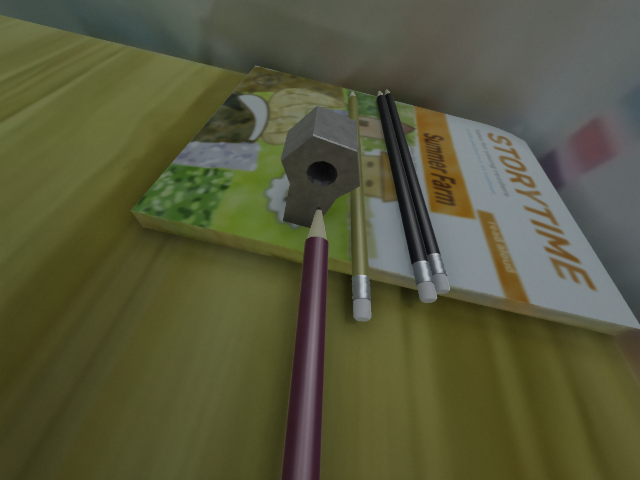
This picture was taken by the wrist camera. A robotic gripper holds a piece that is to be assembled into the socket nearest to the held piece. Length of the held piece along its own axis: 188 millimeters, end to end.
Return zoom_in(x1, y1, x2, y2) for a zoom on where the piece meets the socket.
zoom_in(240, 120, 390, 270)
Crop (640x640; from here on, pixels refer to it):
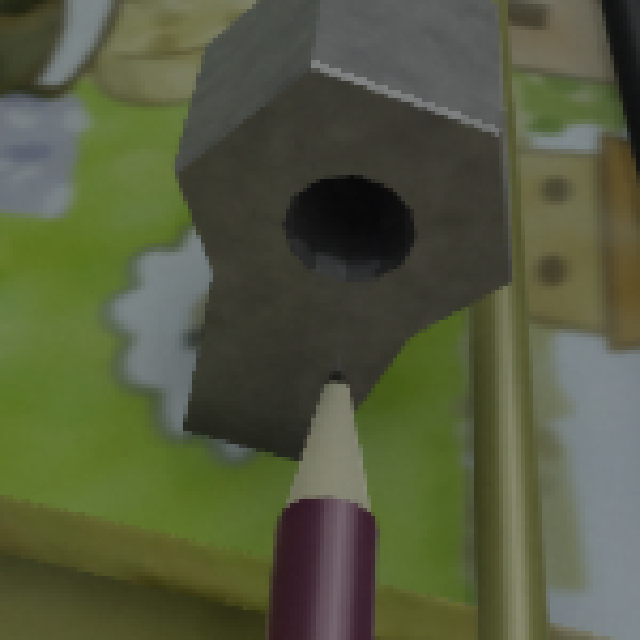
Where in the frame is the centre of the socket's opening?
(349, 231)
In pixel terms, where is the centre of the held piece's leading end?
(339, 353)
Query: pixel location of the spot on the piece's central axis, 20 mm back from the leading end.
(325, 560)
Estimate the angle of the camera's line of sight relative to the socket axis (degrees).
39.8 degrees
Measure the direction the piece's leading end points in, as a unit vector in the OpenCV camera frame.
[0.05, -0.83, 0.56]
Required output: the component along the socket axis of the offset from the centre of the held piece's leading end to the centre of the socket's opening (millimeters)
10.8 mm
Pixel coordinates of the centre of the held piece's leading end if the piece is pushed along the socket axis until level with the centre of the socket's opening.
(347, 264)
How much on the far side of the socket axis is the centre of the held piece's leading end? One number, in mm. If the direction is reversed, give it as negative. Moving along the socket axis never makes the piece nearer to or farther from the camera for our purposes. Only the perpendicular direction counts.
3.7
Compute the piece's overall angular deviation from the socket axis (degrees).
1.5 degrees
